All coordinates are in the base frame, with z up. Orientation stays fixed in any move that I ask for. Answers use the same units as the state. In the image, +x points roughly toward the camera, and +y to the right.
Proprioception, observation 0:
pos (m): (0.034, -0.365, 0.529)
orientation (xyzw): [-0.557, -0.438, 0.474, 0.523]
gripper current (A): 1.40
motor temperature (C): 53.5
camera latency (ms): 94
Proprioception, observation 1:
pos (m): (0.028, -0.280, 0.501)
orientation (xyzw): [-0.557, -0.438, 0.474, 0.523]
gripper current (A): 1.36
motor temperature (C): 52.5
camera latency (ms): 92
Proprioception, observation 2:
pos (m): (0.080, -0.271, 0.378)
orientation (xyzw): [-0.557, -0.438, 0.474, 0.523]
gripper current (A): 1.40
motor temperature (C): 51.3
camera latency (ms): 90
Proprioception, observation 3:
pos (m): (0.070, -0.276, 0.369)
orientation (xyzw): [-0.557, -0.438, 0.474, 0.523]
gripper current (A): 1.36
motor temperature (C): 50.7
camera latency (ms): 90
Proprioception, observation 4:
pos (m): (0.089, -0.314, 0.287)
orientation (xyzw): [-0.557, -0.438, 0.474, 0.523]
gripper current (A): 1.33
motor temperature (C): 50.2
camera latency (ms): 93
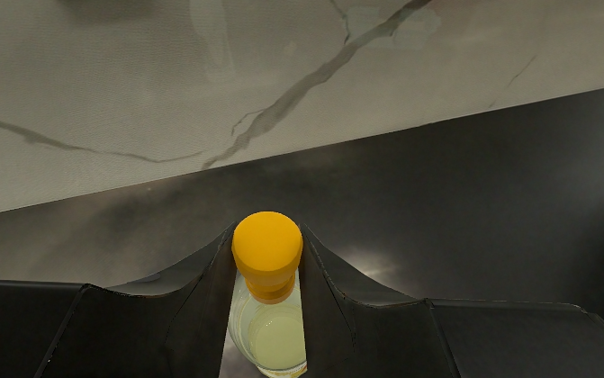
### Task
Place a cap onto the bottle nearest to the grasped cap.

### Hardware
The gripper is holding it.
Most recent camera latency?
93 ms
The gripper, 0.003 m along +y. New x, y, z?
(0.089, -0.311, 0.287)
